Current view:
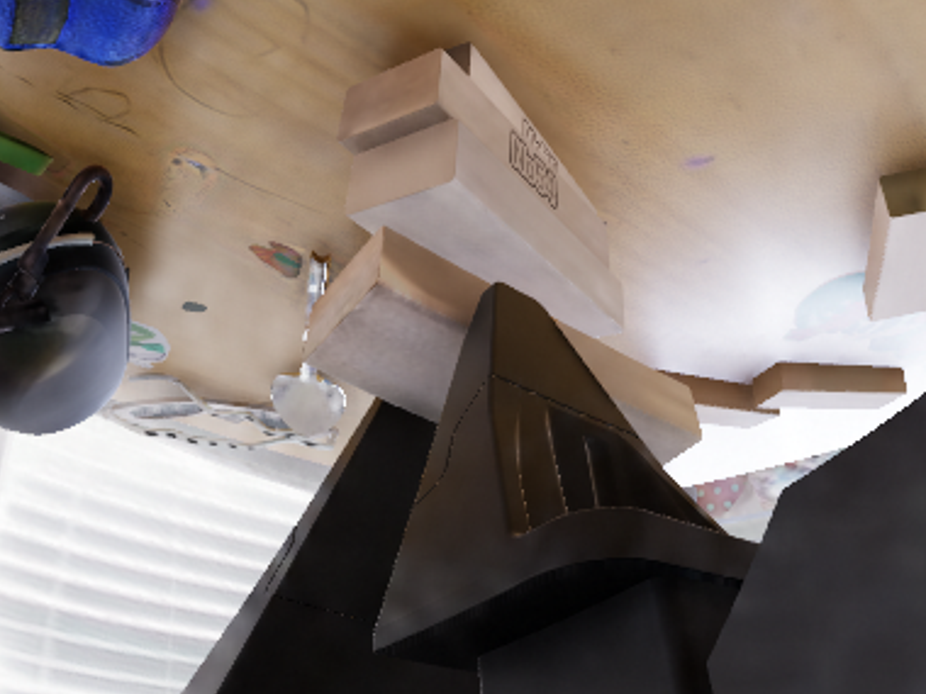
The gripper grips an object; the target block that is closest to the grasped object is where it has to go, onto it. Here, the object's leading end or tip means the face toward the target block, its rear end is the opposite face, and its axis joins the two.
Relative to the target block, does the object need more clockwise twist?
Yes.

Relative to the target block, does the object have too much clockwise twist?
No.

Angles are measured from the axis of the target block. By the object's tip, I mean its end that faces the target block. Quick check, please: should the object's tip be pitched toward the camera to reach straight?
Yes

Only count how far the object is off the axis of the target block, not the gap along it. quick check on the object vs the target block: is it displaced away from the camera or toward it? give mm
toward the camera, 8.6 mm

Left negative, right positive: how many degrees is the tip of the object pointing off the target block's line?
-4°

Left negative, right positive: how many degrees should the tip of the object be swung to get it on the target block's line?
4°

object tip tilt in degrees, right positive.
-4

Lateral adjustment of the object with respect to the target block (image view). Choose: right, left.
Left
